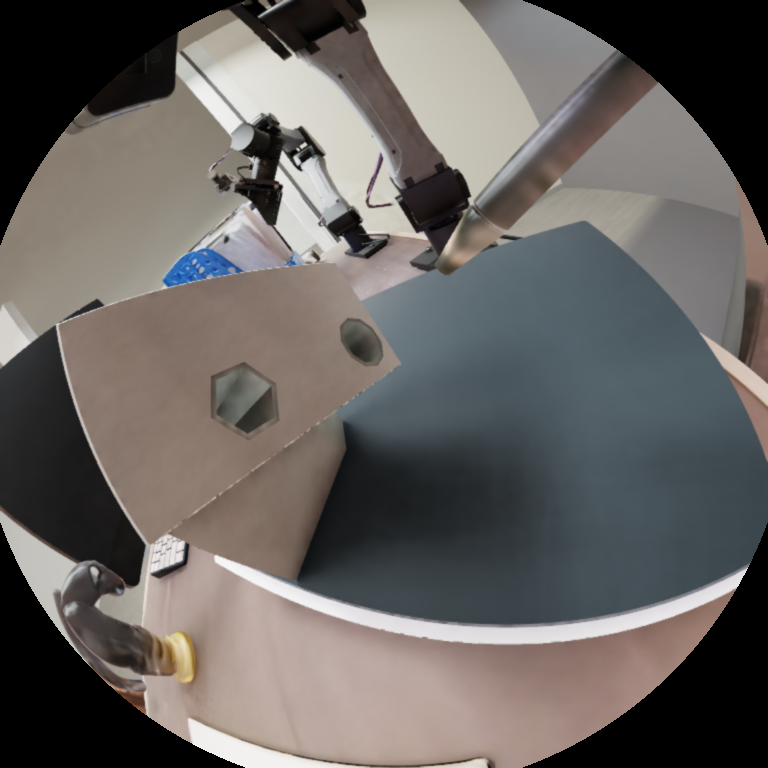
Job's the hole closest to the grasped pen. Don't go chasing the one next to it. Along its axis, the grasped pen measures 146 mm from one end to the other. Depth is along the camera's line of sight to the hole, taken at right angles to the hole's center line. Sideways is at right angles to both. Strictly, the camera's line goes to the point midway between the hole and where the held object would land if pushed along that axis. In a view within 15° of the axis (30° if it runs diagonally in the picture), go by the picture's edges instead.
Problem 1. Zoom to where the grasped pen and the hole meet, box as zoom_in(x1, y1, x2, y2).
zoom_in(250, 140, 580, 470)
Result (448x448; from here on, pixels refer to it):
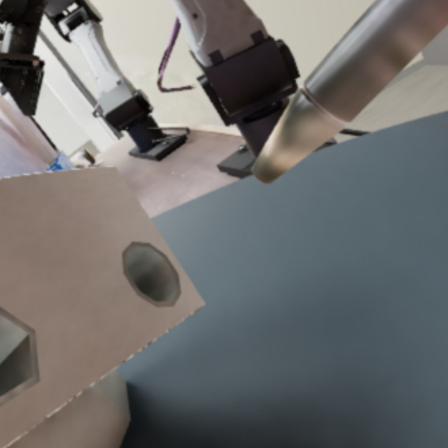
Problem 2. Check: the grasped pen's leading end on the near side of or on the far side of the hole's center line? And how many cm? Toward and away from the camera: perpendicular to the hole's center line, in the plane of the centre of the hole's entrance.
Far side, 0.22 cm
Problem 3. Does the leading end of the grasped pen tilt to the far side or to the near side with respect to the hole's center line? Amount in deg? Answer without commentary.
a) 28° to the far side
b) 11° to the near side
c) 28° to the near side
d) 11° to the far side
d
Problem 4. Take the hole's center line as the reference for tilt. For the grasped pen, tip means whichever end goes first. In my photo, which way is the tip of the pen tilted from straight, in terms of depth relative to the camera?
Away from the camera
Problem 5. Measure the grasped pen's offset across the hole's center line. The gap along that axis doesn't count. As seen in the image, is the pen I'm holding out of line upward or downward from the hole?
upward
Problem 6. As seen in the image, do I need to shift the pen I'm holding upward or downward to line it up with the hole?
downward
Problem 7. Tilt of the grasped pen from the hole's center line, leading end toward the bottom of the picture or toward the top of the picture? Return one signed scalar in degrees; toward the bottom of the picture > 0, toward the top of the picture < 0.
11
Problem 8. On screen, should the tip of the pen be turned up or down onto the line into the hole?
up
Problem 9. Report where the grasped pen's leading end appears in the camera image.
(260, 176)
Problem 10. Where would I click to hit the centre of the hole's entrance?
(152, 273)
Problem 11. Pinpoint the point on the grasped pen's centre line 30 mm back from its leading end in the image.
(375, 49)
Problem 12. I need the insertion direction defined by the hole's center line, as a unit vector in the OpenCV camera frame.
[-0.68, 0.39, 0.62]
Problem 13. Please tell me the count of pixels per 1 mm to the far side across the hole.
2.9
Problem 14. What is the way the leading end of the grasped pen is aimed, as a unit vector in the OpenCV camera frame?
[-0.46, 0.44, 0.77]
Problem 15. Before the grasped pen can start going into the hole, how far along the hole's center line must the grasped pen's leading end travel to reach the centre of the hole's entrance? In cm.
3.00 cm
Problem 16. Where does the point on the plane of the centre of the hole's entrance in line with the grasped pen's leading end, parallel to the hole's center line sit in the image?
(150, 260)
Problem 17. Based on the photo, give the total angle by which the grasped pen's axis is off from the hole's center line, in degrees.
15°
